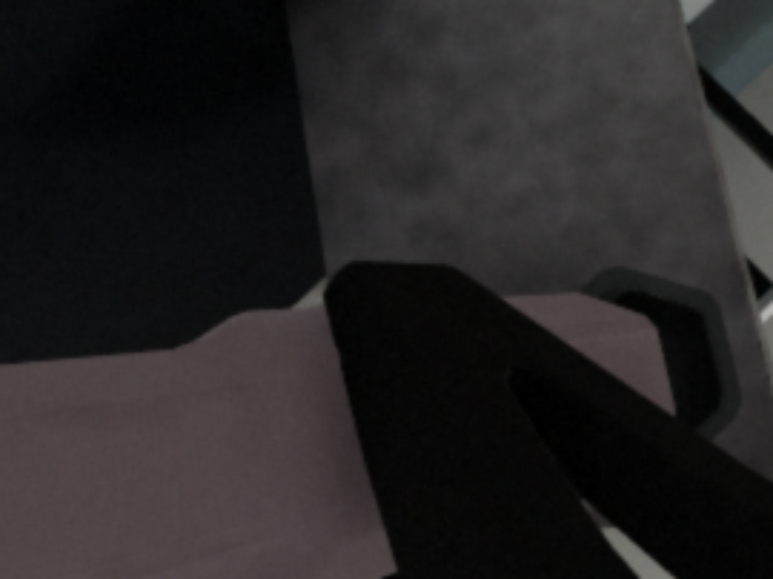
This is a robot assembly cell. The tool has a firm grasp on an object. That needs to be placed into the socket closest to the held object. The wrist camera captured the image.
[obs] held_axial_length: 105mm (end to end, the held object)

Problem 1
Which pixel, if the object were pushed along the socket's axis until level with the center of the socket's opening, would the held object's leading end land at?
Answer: (632, 377)

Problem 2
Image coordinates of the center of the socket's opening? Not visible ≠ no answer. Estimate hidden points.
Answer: (634, 372)

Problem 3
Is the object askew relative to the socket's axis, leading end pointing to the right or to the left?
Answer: Right

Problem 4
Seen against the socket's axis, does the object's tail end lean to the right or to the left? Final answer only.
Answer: Left

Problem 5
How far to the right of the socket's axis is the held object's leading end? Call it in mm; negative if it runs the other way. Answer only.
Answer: -0.4

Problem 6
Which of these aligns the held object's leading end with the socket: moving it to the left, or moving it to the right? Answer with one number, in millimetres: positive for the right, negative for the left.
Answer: +0.4

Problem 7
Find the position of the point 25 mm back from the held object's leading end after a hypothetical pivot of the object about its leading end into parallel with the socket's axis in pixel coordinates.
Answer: (549, 394)

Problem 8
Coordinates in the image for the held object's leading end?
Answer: (597, 384)

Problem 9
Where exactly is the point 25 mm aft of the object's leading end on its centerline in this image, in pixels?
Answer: (478, 411)

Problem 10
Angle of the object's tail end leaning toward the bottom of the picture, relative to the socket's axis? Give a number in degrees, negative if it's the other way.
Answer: +4

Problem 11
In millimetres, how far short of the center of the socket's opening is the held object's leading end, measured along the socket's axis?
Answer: Hard to tell from nearly end-on: about 16 to 32 mm. A side view would settle it.

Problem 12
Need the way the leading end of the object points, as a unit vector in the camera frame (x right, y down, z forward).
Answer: [0.48, 0.11, 0.87]
